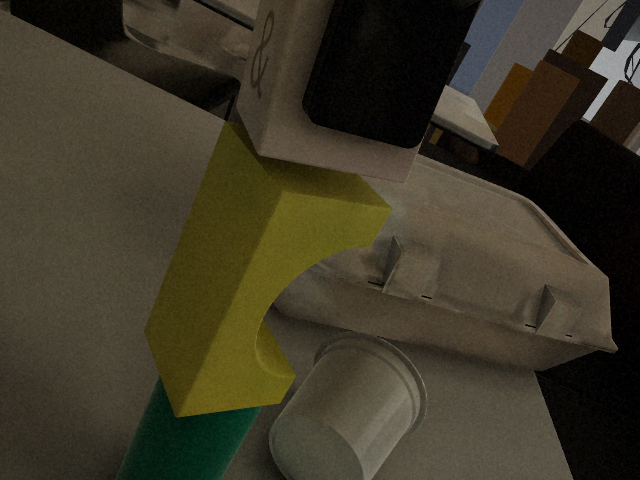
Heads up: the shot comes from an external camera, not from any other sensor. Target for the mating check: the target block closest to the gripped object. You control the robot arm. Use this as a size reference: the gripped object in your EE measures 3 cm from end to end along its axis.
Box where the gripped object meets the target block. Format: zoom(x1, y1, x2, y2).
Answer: zoom(70, 0, 380, 310)
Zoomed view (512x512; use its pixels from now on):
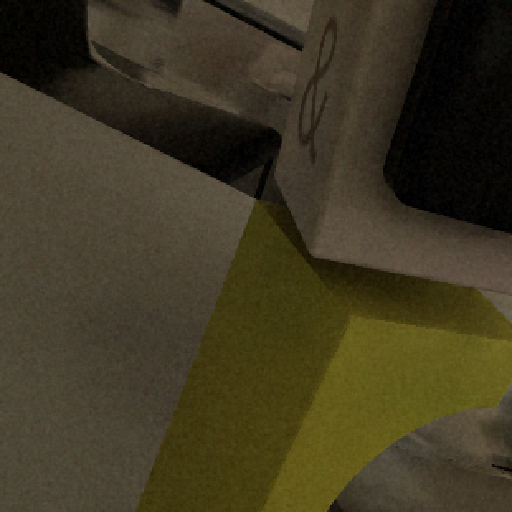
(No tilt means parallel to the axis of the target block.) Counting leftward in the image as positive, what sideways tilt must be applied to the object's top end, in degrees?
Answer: -9°
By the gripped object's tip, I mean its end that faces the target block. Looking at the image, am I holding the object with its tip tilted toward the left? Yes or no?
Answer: No
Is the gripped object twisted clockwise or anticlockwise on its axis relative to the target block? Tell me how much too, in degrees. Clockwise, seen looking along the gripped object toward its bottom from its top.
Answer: 17 degrees clockwise
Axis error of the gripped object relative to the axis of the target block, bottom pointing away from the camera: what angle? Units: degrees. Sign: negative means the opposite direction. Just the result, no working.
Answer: -1
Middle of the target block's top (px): (394, 271)
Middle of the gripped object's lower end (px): (405, 238)
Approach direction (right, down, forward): [-0.42, 0.80, 0.42]
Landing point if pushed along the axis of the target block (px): (390, 268)
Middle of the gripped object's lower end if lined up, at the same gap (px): (409, 240)
